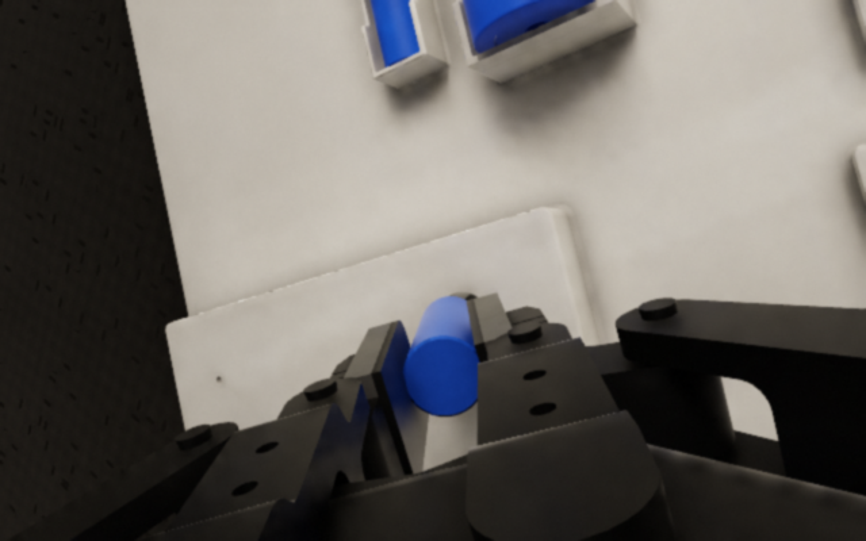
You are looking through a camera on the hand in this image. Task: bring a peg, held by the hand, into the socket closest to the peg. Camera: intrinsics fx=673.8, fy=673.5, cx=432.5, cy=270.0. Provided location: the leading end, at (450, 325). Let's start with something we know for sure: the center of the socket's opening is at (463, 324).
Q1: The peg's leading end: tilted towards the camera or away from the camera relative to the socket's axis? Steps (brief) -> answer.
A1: Leading end at (450, 325)
30 mm back along its center line: (447, 353)
If it were straight, that would be at (386, 340)
The difference has a component of 48.3 px towards the camera
At about 3.86 px/mm, that's 48.3 / 3.86 = 12.5 mm
Its back end leans asin(12.5 / 30) = 25° that way, so its leading end points away from the camera
Answer: away
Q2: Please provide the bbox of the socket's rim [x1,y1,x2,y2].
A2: [435, 293, 491, 355]
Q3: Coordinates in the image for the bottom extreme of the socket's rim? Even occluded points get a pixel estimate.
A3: (470, 354)
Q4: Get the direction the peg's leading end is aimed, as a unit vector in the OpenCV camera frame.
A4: [0.05, -0.12, 0.99]
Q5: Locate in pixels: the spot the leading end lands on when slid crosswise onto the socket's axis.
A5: (451, 326)
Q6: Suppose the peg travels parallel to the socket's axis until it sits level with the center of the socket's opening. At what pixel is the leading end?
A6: (462, 323)
